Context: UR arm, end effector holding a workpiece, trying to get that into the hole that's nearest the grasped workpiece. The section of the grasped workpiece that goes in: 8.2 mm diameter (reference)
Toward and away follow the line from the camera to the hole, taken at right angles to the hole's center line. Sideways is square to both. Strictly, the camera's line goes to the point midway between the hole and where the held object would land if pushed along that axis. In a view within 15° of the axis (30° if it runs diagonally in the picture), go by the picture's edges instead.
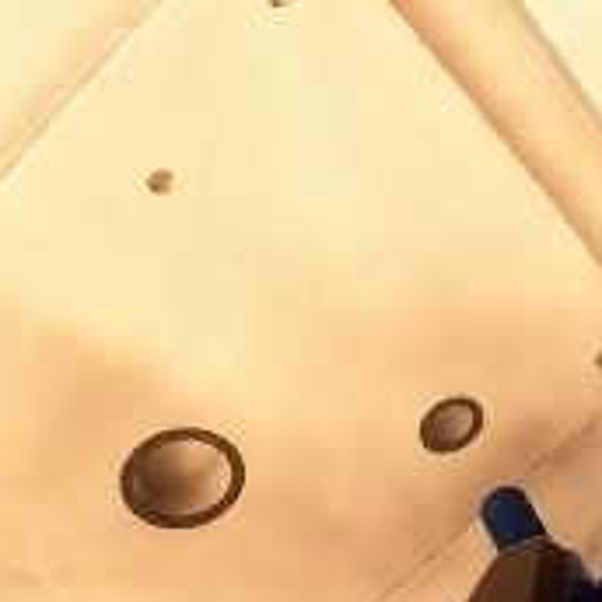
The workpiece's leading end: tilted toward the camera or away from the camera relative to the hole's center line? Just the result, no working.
Away

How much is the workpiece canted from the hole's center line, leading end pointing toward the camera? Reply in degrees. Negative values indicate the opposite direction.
-10
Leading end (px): (503, 506)
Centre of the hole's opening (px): (451, 426)
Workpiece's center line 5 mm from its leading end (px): (512, 523)
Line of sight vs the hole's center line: 42°
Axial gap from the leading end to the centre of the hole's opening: 23.2 mm
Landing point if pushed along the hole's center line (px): (452, 424)
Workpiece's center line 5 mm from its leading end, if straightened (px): (515, 526)
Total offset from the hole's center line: 0.4 mm
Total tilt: 10°
